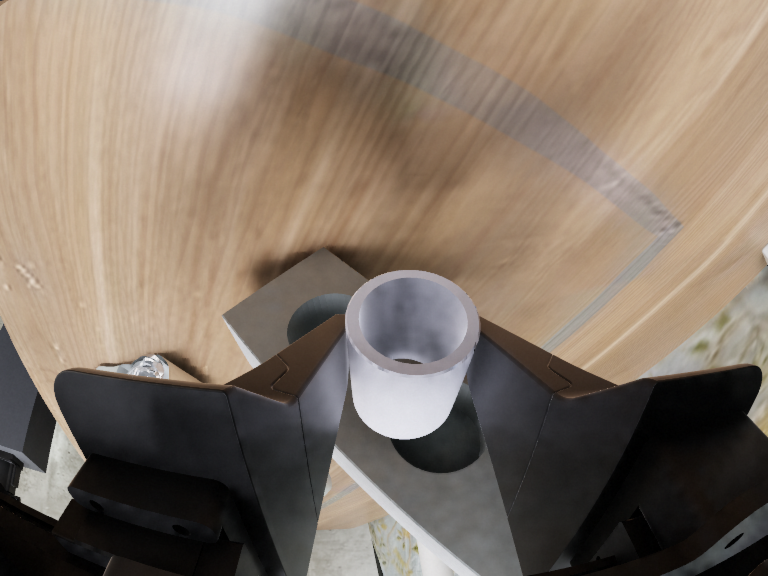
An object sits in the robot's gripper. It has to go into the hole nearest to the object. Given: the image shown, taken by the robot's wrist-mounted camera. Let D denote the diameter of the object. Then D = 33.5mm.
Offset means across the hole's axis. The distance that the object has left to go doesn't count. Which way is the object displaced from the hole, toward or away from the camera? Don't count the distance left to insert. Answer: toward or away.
away

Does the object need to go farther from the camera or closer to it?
Closer to the camera, by 1.6 mm.

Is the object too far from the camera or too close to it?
Too far from the camera, by 1.6 mm.

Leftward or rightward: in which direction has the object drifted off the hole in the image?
Leftward

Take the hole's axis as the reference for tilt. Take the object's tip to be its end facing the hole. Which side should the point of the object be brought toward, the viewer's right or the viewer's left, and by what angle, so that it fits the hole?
The viewer's right, 3°

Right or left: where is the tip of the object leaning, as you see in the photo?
left
